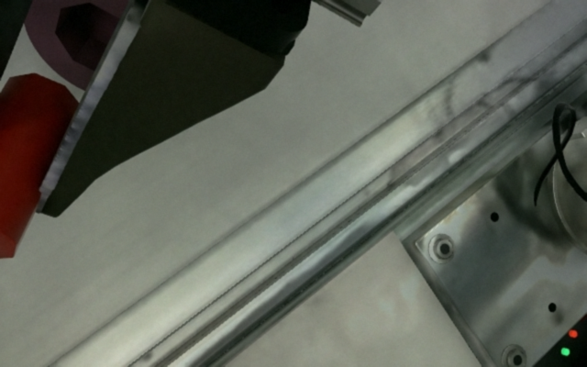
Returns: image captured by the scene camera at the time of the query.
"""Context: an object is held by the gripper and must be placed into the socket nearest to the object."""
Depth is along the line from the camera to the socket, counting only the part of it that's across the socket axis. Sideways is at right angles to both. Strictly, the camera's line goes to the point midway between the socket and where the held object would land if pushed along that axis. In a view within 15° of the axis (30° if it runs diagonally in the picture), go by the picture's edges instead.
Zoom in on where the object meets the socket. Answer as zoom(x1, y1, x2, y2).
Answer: zoom(0, 0, 260, 260)
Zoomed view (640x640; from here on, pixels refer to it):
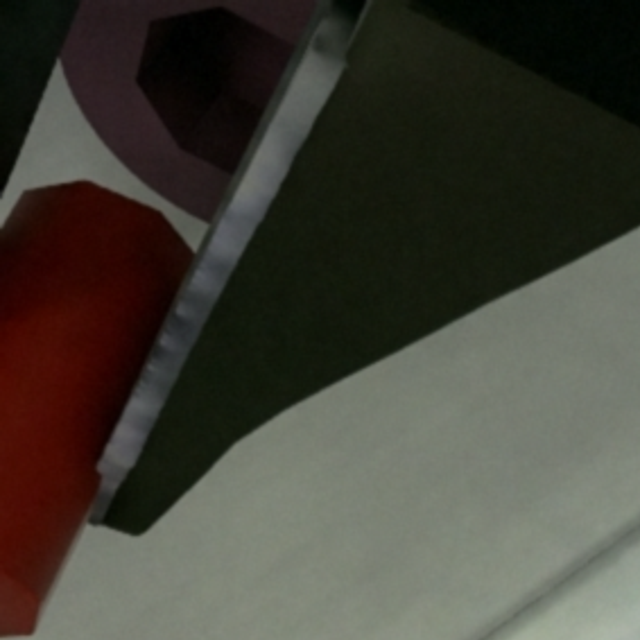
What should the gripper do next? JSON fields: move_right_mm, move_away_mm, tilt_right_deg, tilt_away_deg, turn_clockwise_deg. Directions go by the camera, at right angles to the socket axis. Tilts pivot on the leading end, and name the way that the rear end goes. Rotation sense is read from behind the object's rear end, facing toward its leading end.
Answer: {"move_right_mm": 1.9, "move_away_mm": -0.2, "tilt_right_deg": -6, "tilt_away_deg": -2, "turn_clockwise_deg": 0}
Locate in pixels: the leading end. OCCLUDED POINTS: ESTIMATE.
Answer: (111, 247)
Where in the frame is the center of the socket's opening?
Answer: (238, 101)
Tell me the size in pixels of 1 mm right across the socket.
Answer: 9.4
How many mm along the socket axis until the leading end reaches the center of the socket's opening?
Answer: 28.0 mm
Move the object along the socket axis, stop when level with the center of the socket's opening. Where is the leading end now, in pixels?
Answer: (223, 92)
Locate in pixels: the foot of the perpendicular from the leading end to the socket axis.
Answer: (128, 257)
